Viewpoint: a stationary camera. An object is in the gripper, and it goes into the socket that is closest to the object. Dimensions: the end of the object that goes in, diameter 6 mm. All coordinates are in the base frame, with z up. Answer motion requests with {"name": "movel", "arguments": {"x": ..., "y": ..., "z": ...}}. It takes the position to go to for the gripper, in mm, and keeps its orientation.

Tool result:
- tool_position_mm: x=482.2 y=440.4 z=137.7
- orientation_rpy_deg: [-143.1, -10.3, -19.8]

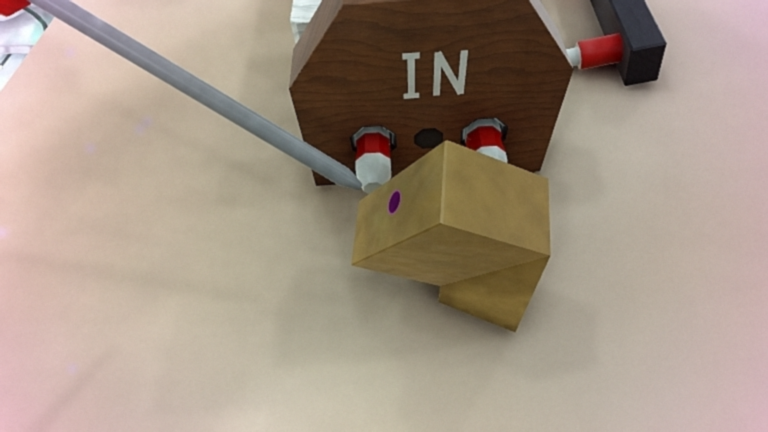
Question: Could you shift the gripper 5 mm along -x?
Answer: {"name": "movel", "arguments": {"x": 477.2, "y": 440.4, "z": 137.7}}
